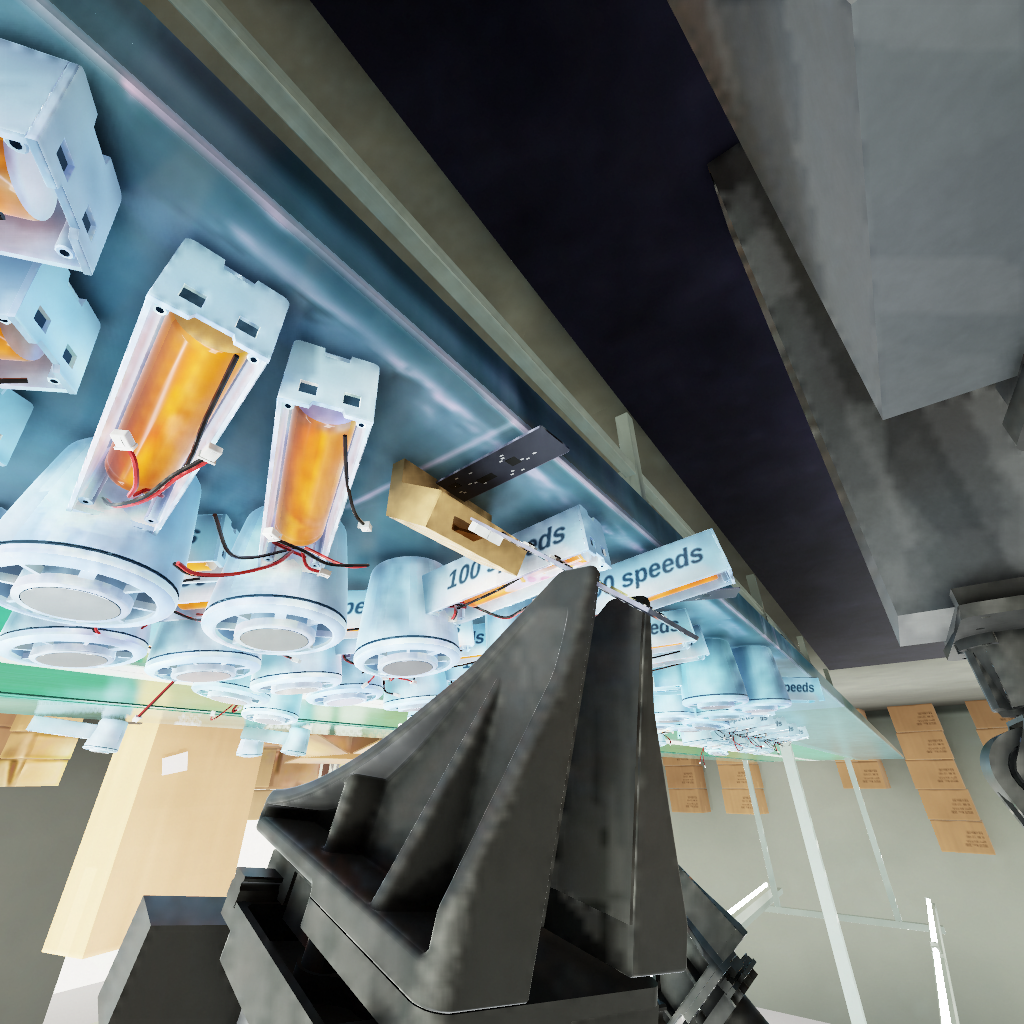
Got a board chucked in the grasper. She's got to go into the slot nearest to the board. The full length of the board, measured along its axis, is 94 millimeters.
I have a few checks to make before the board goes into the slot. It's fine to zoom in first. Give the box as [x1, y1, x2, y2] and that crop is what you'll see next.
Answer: [360, 430, 620, 690]
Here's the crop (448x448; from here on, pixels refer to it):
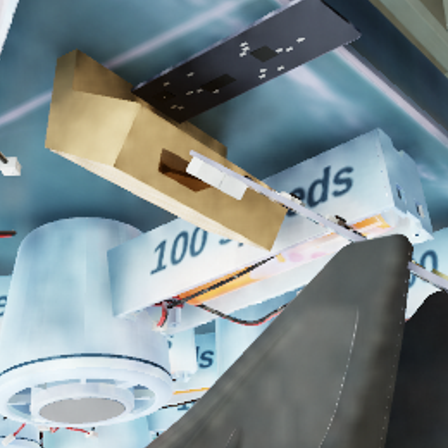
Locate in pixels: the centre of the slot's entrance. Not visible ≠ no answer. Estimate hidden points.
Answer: [187, 174]
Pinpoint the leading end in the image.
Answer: [218, 176]
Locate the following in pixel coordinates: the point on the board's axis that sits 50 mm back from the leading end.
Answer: [344, 245]
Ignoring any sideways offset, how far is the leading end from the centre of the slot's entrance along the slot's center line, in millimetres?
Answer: 7.9 mm
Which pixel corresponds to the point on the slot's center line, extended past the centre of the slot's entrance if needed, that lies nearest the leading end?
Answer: [211, 181]
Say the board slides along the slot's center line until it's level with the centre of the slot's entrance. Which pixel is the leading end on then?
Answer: [195, 170]
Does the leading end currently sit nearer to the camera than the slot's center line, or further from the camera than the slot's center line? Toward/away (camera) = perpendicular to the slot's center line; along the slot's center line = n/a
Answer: further
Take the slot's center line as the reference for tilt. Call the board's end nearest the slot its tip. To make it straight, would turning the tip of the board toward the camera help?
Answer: Yes
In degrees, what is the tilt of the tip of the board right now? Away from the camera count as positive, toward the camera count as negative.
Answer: +17°
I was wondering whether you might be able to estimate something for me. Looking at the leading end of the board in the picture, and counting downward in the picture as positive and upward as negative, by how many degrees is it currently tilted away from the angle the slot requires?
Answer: -7°
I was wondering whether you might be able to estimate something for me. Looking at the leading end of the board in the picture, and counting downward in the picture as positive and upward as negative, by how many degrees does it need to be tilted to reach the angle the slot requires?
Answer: +7°
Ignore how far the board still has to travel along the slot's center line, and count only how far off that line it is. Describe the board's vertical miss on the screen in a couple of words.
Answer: Too far up
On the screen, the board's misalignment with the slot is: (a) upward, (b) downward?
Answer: (a) upward
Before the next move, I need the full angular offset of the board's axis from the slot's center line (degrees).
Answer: 18 degrees
